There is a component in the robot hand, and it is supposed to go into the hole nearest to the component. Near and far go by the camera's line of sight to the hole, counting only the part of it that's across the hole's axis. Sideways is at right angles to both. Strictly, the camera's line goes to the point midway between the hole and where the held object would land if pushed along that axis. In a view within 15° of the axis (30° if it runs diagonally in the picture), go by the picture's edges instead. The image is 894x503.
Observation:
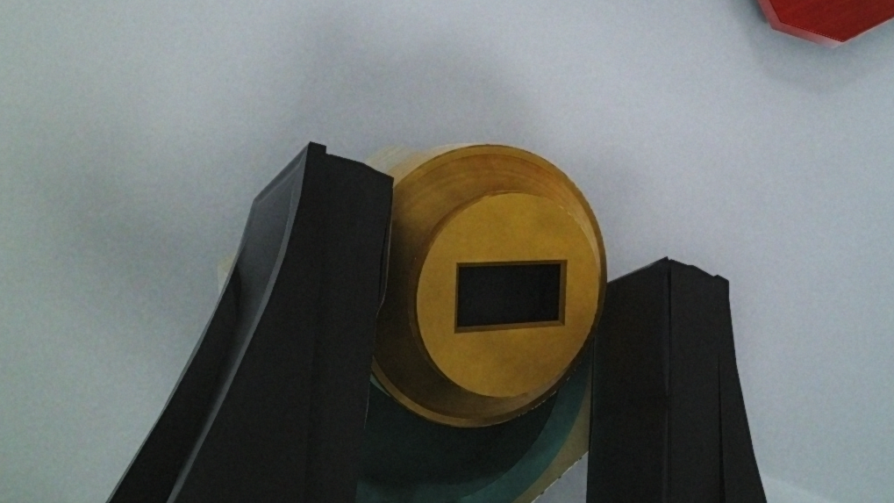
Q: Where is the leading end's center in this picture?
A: (463, 277)
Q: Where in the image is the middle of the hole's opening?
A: (444, 371)
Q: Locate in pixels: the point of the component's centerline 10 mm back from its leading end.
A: (490, 287)
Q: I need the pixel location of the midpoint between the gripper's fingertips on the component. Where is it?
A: (505, 241)
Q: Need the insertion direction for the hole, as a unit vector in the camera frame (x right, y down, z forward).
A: [-0.45, -0.10, 0.89]
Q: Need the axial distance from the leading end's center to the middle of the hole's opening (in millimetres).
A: 1.9 mm
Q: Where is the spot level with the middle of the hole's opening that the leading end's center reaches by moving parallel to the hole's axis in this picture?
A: (458, 275)
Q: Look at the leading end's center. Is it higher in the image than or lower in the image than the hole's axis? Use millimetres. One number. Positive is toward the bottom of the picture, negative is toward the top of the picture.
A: -14.3
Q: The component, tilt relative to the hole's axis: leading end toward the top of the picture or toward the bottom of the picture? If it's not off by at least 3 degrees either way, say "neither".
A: neither
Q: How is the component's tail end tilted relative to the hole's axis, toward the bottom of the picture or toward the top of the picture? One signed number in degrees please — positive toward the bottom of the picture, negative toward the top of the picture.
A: -2.2
